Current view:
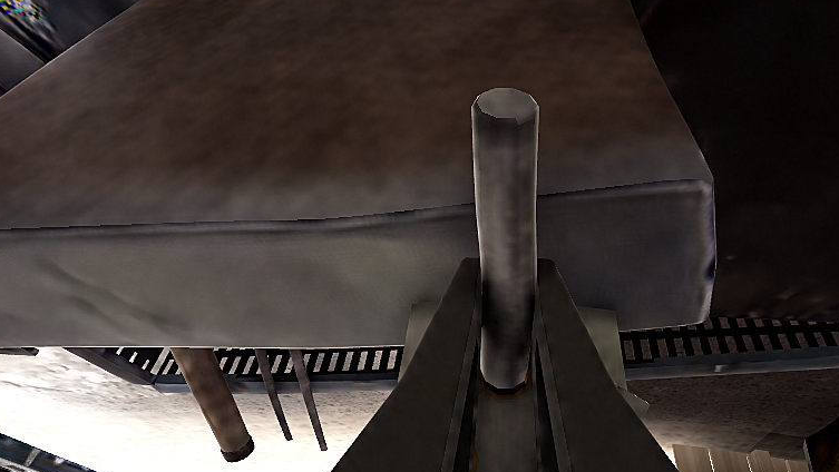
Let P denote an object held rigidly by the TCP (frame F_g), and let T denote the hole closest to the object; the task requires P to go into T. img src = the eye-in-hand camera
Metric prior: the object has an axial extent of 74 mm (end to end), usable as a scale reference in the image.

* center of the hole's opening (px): (504, 372)
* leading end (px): (504, 369)
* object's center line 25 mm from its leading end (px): (505, 316)
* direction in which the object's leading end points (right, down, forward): [-0.02, 0.61, 0.80]
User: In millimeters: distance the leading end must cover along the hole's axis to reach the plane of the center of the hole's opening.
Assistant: Unclear from nearly end-on: probably 1 to 14 mm. A side view would settle it.
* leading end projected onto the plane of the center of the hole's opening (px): (503, 374)
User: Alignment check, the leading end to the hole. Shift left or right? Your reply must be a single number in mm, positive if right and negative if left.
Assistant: 0.1
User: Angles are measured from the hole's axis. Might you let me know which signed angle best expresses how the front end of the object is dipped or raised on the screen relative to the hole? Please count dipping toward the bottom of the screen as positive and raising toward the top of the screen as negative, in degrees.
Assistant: +10°
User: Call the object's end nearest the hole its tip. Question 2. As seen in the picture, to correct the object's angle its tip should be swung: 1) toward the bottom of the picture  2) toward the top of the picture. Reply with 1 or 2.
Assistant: 2
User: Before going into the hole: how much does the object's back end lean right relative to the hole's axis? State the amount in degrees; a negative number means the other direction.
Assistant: 0
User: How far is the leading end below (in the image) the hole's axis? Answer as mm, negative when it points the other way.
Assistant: 0.5
